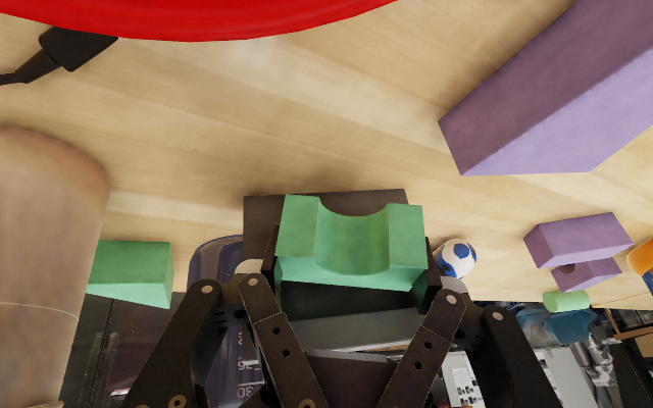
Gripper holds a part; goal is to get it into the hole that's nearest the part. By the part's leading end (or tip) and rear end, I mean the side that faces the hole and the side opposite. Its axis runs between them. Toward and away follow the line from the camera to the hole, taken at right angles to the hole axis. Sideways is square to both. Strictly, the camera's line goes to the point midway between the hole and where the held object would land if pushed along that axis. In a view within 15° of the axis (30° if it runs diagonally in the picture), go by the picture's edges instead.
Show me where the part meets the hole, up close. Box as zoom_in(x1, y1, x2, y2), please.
zoom_in(250, 80, 510, 340)
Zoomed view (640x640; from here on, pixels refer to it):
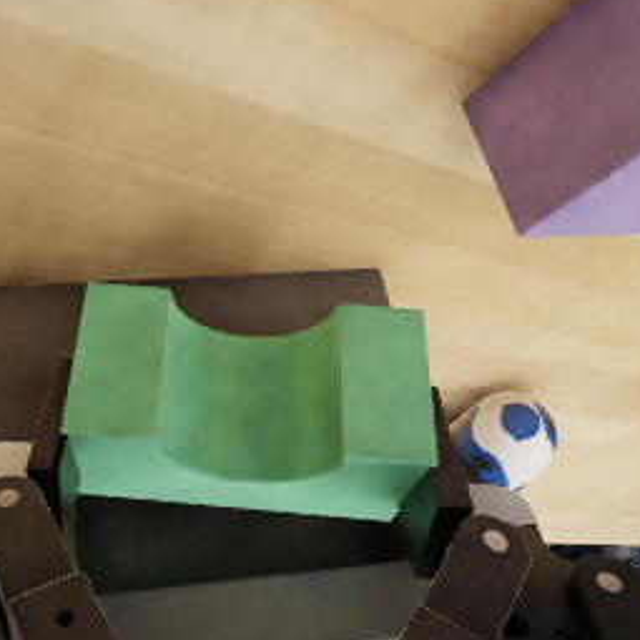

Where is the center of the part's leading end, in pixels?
[237, 435]

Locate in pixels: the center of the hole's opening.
[235, 490]

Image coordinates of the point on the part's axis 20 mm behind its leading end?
[244, 400]

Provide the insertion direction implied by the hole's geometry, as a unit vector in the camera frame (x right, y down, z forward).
[-0.10, 0.53, 0.84]

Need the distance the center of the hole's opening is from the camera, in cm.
19.3 cm

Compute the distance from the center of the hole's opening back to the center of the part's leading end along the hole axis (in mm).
5.7

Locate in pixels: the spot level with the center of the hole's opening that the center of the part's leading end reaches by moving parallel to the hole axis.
[233, 444]

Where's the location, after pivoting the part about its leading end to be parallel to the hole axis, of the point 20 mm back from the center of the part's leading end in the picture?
[251, 400]

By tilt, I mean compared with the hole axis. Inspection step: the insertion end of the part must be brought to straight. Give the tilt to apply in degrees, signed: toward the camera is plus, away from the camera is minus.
2°

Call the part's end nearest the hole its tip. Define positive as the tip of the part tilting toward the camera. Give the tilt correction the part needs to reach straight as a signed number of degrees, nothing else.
2

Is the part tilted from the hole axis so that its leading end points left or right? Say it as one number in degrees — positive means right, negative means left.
+4

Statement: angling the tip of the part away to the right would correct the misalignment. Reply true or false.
false

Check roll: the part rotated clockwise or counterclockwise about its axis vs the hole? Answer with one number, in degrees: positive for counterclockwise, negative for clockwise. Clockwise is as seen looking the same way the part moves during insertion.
-12

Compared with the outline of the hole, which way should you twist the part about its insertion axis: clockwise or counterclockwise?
Twist it counterclockwise.

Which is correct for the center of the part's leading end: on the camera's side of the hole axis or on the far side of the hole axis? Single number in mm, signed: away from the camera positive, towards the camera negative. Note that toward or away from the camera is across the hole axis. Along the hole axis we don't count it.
+11.0

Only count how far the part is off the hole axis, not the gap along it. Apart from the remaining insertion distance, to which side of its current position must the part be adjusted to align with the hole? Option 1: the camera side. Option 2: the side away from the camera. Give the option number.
1
